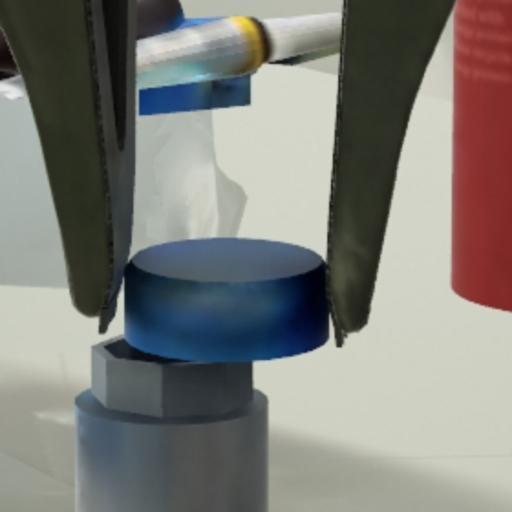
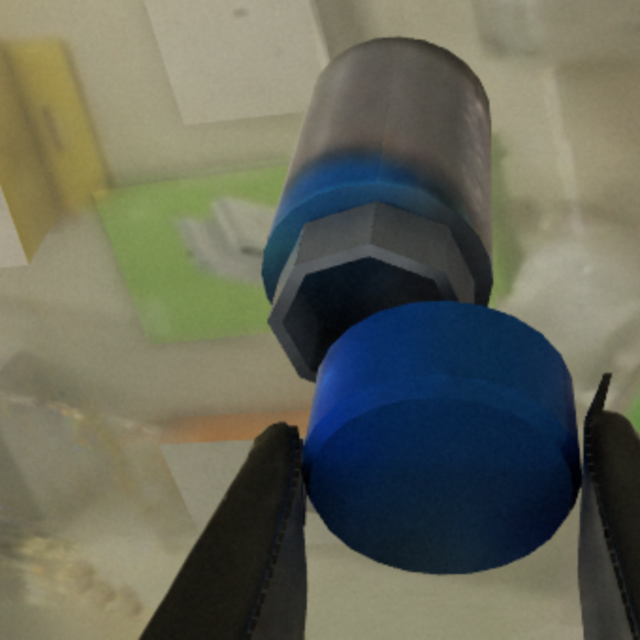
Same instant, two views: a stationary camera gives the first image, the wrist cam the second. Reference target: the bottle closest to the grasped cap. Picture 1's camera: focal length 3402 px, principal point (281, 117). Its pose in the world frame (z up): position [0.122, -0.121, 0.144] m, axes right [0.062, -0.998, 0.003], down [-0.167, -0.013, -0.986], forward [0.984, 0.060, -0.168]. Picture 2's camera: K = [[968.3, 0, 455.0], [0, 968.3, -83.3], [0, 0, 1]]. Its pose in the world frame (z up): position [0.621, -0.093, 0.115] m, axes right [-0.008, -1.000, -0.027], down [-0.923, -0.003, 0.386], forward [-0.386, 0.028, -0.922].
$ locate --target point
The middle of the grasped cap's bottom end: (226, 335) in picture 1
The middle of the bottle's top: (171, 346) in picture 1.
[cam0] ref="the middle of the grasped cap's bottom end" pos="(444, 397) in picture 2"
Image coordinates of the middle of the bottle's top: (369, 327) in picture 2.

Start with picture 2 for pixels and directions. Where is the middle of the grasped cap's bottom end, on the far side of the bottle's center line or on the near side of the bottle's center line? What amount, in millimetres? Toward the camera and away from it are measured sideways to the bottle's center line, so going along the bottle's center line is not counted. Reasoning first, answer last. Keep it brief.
Picture 2: leading end at (444, 397), bottle at (369, 327)
Picture 1: leading end at (226, 335), bottle at (171, 346)
Let g be the gap along the axis, d the offset away from picture 2's camera, and s the offset to the right in picture 2
s ≈ 8.1 mm
In picture 2 it looks 5.6 mm out along the axis: 0.72 g + 0.69 d - 0.04 s = 5.6
In picture 1 it looks 1.4 mm out along the axis: 0.97 g - 0.23 d - 0.04 s = 1.4
Solving: g = 3.1 mm, d = 5.4 mm
Answer: 5.4 mm to the far side

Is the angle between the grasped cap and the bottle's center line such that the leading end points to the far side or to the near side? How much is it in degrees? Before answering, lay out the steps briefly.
Leading end at (444, 397)
10 mm back along its center line: (440, 492)
If it were straight, that would be at (440, 490)
The difference has a component of 1.8 px to the far side
At about 7.64 px/mm, that's 1.8 / 7.64 = 0.2 mm
Its back end leans asin(0.2 / 10) = 1° that way, so its leading end points to the near side
Answer: 1° to the near side

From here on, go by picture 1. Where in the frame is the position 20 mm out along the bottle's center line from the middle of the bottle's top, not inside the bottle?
(171, 193)

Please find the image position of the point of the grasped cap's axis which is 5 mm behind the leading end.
(226, 296)

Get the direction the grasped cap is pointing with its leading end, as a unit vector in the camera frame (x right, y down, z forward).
[-0.01, 0.98, 0.19]

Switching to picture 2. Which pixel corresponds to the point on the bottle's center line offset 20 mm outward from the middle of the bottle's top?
(343, 516)

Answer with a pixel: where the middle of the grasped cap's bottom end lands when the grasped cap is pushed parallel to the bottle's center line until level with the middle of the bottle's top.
(445, 372)

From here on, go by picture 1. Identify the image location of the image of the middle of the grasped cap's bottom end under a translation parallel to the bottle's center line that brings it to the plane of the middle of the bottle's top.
(226, 359)

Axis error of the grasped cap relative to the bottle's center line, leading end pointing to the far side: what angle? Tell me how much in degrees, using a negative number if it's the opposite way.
1

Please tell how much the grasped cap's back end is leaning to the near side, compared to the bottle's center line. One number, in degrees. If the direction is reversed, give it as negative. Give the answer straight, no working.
1

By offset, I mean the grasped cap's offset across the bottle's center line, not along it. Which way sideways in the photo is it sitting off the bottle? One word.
right

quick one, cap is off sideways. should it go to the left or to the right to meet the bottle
to the left
